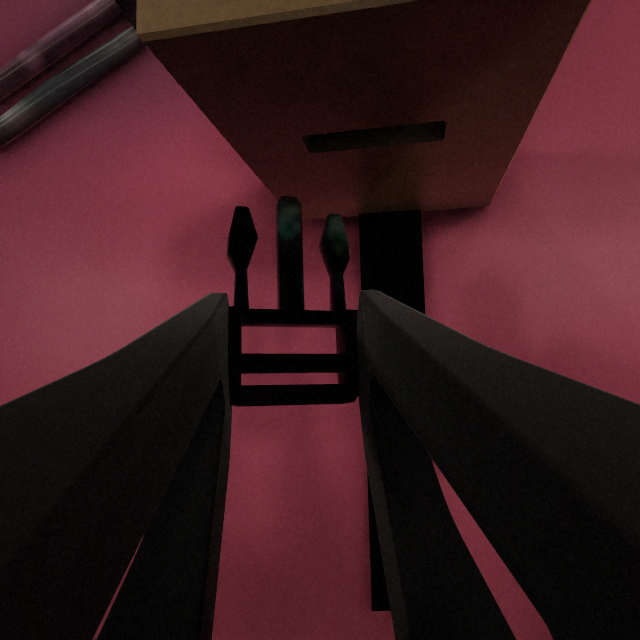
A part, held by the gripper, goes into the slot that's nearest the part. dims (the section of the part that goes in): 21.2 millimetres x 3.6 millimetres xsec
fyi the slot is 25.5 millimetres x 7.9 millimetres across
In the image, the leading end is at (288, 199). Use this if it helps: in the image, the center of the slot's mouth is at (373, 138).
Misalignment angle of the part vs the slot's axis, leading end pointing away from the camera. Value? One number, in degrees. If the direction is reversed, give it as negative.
+7
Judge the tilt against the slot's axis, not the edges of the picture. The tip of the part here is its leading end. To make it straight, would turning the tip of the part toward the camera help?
Yes
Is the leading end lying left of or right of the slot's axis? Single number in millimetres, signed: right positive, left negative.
-15.6
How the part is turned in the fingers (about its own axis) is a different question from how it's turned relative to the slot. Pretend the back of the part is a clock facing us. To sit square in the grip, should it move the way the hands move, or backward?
It should move backward, 12°.
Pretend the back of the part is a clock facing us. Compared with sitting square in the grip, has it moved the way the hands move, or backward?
It has moved the way the hands move, 12°.
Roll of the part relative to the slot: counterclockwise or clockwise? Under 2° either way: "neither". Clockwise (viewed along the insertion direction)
clockwise
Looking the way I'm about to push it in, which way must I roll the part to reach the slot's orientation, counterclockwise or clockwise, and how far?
Counterclockwise, 26°.
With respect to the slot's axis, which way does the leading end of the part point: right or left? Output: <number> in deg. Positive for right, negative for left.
-1
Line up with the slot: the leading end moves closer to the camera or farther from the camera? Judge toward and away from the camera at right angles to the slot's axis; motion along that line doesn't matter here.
farther
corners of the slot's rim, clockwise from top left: (300, 135), (446, 120), (444, 140), (309, 153)
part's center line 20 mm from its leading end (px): (290, 310)
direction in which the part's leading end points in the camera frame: [-0.04, -0.98, 0.20]
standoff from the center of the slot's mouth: 11.7 mm
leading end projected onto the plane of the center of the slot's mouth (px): (286, 135)
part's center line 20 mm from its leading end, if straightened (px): (290, 312)
